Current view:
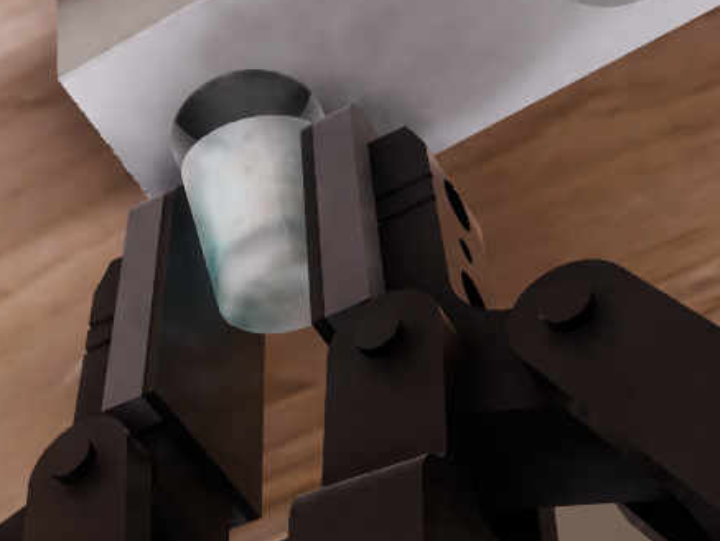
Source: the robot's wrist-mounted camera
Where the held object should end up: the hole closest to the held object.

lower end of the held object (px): (254, 160)
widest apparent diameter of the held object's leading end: 149 px
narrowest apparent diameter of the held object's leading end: 83 px
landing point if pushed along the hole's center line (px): (249, 136)
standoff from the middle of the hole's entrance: 5.5 mm
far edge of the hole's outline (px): (261, 198)
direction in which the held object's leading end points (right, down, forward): [-0.17, -0.76, 0.62]
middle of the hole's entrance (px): (248, 136)
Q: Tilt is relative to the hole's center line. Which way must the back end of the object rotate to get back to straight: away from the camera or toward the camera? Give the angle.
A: Toward the camera, 22°
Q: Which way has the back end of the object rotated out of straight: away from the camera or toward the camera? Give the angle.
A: Away from the camera, 22°
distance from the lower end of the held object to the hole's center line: 0.1 mm
